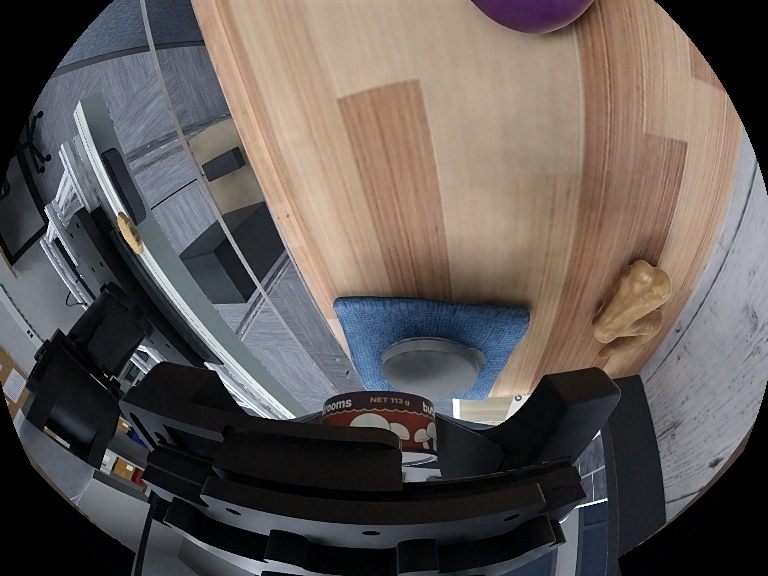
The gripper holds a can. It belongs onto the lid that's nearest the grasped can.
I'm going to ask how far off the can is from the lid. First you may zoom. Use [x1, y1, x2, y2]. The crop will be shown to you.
[260, 240, 540, 520]
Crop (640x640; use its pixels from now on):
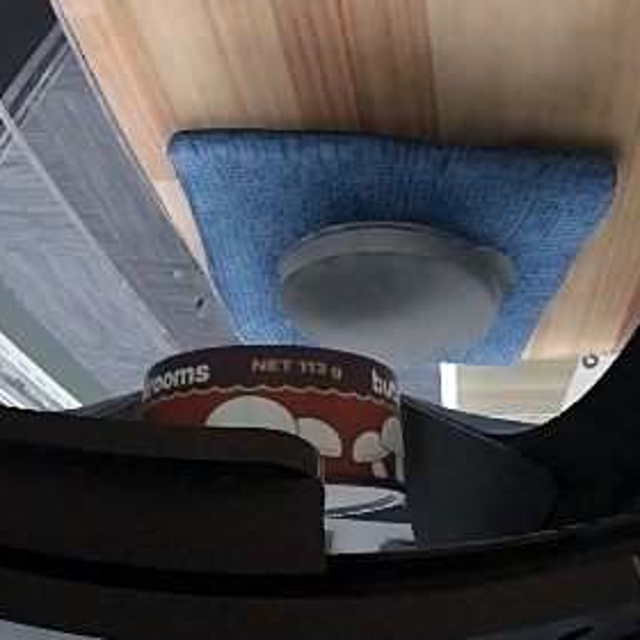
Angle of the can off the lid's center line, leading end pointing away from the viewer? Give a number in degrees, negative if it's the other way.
-3.0
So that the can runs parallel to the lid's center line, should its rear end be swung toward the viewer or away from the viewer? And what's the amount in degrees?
3.0° toward
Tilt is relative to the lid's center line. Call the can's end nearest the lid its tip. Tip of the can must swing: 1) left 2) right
2
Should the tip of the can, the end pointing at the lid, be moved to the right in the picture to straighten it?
Yes
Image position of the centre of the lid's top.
x=386, y=315
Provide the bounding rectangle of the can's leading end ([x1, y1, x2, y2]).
[145, 344, 397, 422]
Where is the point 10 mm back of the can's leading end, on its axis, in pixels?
x=270, y=427
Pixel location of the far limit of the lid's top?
x=373, y=361
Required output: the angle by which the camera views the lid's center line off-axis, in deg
61.1
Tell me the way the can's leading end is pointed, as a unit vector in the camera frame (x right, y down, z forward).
[0.00, -0.72, 0.70]
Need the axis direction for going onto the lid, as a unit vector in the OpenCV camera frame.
[0.18, -0.67, 0.72]
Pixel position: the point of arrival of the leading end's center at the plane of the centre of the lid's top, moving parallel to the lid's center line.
x=290, y=301
